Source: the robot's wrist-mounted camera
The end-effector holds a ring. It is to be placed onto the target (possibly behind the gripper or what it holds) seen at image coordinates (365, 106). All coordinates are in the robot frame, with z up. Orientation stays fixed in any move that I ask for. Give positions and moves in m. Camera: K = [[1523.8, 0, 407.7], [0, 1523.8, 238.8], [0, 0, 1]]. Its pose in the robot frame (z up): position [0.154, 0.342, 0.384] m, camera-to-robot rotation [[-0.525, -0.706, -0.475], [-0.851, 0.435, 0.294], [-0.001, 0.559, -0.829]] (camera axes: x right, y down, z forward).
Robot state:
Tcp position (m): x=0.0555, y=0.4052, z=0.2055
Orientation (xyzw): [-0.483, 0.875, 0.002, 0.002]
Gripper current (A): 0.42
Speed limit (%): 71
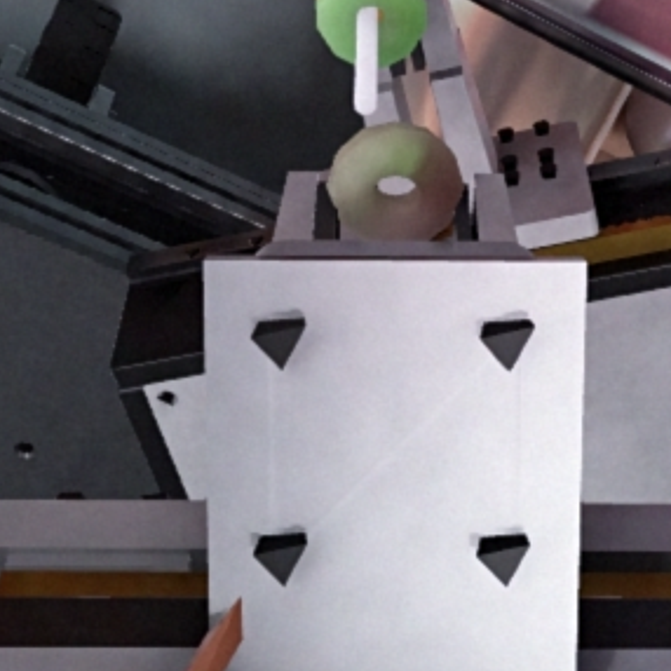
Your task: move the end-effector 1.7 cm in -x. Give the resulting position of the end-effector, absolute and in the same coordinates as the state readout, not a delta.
x=0.0385, y=0.4052, z=0.2055

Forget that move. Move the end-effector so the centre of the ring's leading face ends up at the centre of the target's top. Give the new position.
x=0.0583, y=0.4089, z=0.1882
